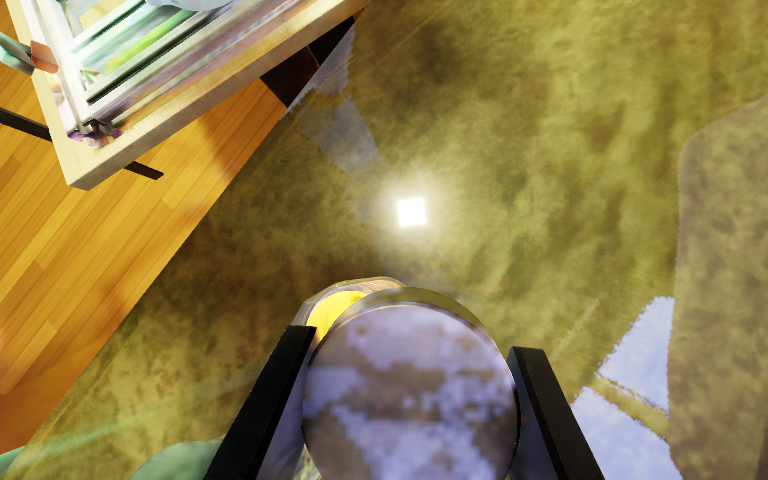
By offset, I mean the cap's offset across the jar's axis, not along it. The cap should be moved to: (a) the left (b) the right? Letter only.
a

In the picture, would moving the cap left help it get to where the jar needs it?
Yes

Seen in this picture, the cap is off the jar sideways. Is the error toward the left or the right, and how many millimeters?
Toward the right, 25.1 mm

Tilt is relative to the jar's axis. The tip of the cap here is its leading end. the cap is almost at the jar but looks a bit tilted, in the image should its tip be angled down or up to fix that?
its tip should be angled down.

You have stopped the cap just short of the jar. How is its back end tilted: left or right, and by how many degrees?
Right, 4°

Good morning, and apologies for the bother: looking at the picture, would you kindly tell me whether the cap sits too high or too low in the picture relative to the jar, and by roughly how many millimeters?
Too low, by 3.6 mm

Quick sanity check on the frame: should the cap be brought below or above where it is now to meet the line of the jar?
Above

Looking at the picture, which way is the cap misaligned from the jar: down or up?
Down
